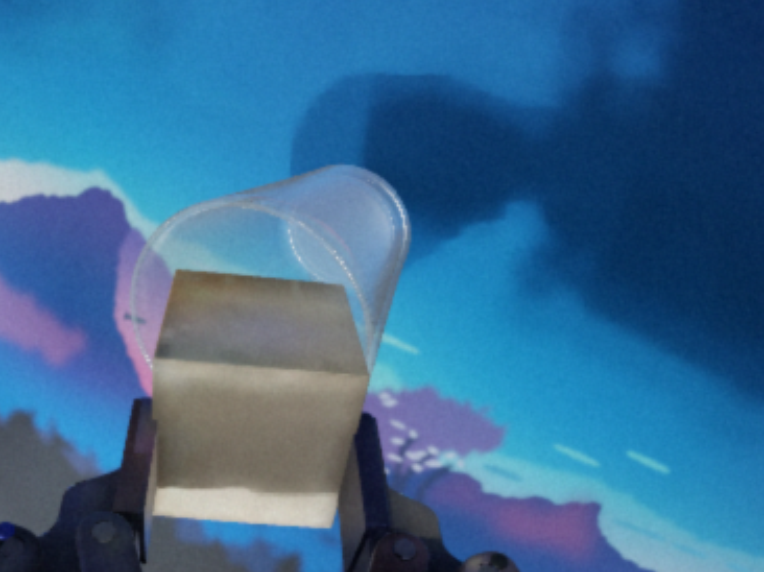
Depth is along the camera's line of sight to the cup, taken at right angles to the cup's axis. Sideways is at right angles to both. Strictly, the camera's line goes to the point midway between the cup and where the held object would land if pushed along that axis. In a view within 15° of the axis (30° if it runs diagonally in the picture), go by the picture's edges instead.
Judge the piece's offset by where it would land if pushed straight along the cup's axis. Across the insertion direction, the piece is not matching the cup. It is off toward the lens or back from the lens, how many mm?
Toward the lens, 7 mm.
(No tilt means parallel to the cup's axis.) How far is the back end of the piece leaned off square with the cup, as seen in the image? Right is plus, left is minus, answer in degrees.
20°
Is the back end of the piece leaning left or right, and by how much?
Right, 20°
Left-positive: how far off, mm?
-6 mm
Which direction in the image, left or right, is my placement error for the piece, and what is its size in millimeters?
Right, 6 mm
